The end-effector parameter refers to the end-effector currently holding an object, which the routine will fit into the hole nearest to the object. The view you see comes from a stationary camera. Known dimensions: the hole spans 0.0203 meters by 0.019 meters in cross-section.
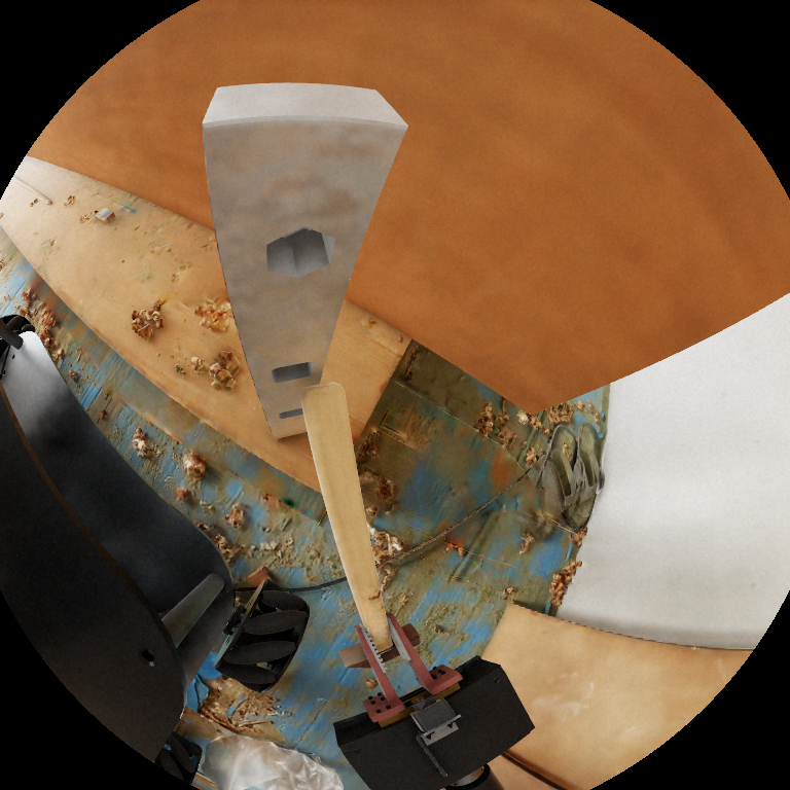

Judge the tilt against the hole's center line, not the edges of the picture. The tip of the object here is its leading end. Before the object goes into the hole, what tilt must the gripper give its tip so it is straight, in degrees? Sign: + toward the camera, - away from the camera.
-28°
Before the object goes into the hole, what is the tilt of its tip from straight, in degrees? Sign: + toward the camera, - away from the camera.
+28°
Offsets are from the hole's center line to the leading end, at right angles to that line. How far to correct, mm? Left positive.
11 mm
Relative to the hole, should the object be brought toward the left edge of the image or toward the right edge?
It should be brought toward the left edge.
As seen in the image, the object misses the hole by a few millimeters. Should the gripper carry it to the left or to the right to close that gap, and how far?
To the left, 11 mm
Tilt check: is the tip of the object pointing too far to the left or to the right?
right
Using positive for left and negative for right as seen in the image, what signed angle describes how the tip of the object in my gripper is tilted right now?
-3°
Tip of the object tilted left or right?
Right
